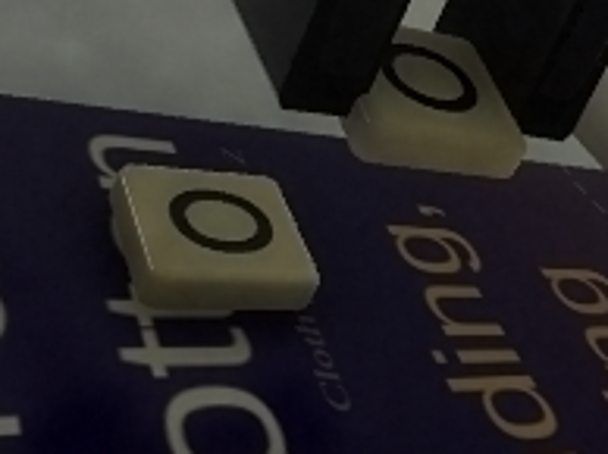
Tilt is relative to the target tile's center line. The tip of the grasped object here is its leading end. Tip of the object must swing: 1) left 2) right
2
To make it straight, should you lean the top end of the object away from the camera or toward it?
away
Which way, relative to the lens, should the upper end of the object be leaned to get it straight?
Away from the lens
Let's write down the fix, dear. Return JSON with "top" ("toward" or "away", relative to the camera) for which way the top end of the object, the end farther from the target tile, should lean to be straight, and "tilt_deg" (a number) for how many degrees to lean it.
{"top": "away", "tilt_deg": 6}
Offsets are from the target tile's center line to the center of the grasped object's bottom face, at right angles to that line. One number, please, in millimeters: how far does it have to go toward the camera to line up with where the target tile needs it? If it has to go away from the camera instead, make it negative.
-2 mm
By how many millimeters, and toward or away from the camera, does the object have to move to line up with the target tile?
2 mm away from the camera.
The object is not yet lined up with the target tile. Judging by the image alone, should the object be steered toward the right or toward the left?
Toward the left
